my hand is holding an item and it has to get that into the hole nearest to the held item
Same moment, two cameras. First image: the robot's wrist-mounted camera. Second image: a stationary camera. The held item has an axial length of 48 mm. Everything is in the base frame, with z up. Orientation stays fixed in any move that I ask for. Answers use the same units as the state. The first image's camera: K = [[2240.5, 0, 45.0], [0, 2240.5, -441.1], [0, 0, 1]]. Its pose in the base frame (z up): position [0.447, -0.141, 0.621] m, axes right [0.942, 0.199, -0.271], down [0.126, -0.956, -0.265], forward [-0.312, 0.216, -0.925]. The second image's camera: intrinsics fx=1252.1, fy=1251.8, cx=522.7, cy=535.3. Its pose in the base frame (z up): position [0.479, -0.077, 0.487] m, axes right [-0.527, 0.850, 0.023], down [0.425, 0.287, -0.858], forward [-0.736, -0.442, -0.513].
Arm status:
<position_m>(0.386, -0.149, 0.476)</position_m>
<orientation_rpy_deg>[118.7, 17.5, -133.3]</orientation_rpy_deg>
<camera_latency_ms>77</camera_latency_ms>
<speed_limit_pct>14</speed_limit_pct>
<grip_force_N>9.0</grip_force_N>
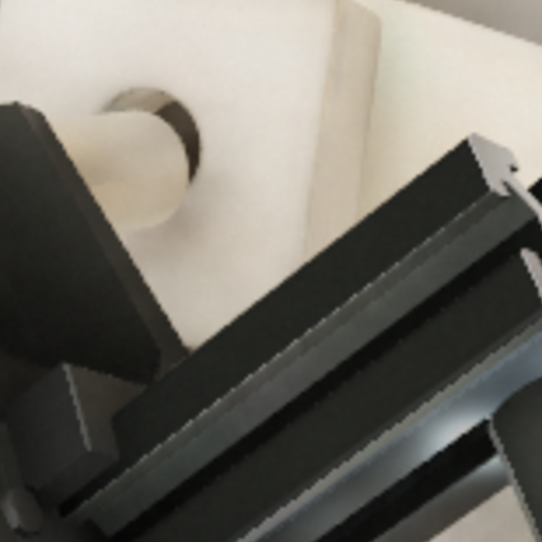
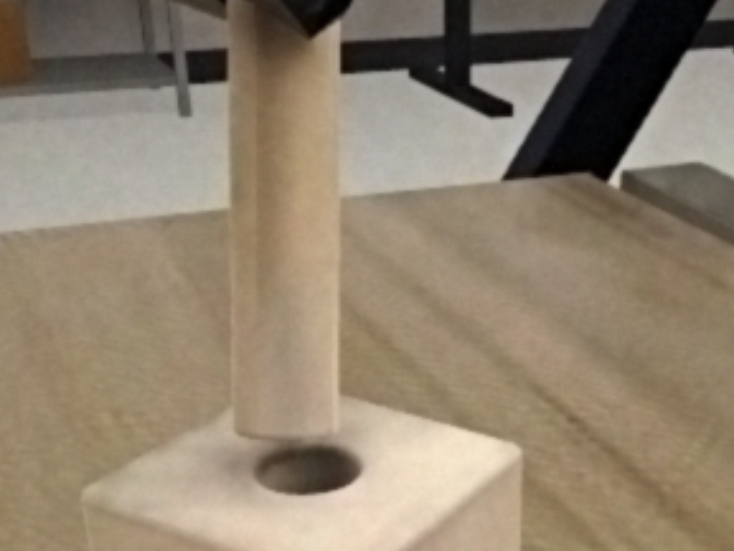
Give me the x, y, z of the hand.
(0.386, -0.149, 0.476)
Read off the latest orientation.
[118.7, 17.5, -133.3]
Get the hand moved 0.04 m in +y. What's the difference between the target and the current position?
(0.000, 0.040, 0.000)
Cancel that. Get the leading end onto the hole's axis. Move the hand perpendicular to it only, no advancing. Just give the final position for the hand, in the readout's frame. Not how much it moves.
(0.385, -0.147, 0.476)
